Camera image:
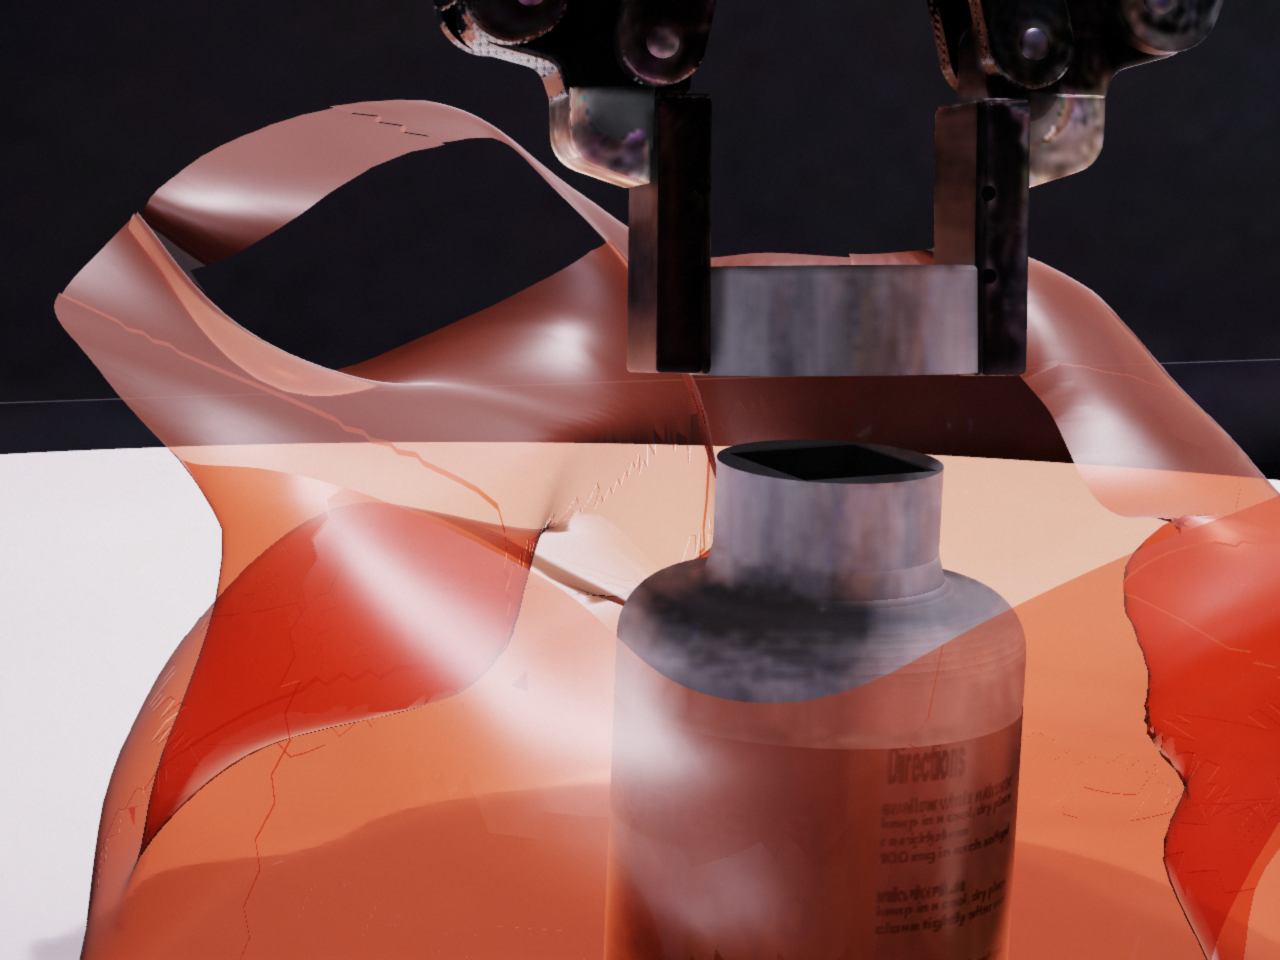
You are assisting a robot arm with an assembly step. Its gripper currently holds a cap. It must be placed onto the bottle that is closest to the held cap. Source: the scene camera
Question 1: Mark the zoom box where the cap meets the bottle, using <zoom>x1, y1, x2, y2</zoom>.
<zoom>550, 130, 1000, 580</zoom>
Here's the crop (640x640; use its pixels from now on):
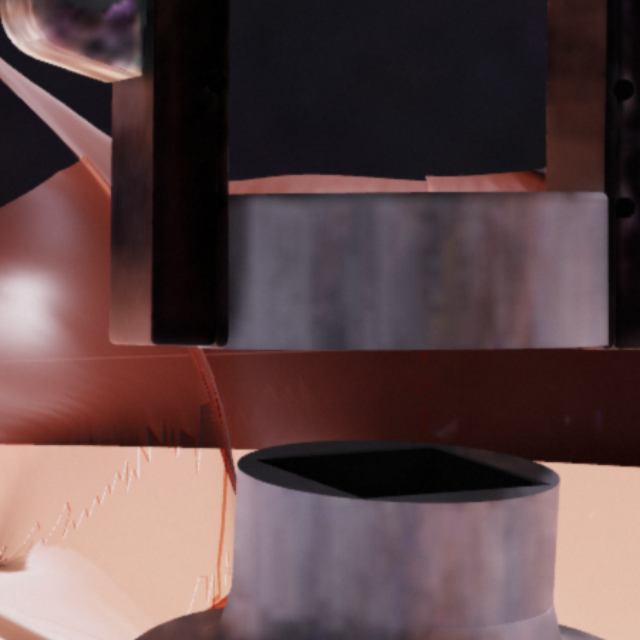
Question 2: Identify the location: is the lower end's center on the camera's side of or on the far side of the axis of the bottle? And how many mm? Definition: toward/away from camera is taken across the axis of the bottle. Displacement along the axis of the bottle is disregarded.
1.6 mm to the far side
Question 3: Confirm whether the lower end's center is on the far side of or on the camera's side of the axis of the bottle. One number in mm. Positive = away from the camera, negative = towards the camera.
+1.6
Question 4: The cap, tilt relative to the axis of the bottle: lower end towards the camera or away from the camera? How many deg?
9° towards
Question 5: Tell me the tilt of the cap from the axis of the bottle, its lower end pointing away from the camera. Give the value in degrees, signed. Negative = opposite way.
-9
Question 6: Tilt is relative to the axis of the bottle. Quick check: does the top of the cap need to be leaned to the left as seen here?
No.
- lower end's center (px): (403, 345)
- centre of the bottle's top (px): (398, 470)
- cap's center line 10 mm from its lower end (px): (402, 240)
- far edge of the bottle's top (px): (399, 439)
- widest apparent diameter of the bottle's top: 322 px
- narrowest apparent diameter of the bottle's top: 62 px
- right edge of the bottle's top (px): (561, 477)
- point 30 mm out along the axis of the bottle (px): (412, 158)
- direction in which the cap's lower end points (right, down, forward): [0.01, 1.00, 0.05]
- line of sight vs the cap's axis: 89°
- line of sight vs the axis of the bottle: 79°
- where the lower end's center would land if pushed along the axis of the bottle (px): (397, 466)
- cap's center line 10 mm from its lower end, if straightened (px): (407, 242)
